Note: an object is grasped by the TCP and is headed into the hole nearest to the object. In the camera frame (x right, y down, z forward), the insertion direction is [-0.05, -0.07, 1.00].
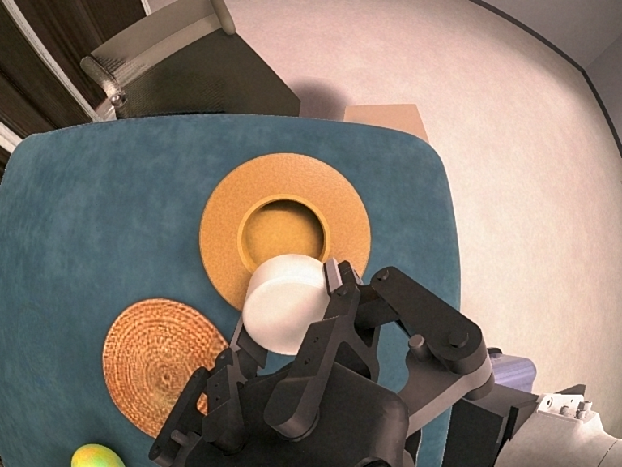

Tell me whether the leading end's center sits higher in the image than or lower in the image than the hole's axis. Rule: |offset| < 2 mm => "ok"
Lower
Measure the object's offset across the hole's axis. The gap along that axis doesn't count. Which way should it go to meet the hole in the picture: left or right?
Left
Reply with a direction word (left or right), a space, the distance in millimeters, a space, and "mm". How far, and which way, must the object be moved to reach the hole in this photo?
left 6.0 mm
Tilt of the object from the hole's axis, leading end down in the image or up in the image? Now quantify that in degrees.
Up, 18 degrees
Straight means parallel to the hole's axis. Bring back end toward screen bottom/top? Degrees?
Toward screen top, 18°
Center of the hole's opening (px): [283, 241]
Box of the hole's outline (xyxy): [241, 198, 326, 282]
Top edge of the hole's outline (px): [283, 198]
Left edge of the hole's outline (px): [241, 241]
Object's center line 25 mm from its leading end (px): [293, 319]
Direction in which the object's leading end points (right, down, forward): [-0.06, -0.37, 0.93]
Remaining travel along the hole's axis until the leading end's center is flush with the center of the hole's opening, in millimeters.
Unclear from nearly end-on: roughly 5 to 23 mm. A side view would help.
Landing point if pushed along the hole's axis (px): [293, 287]
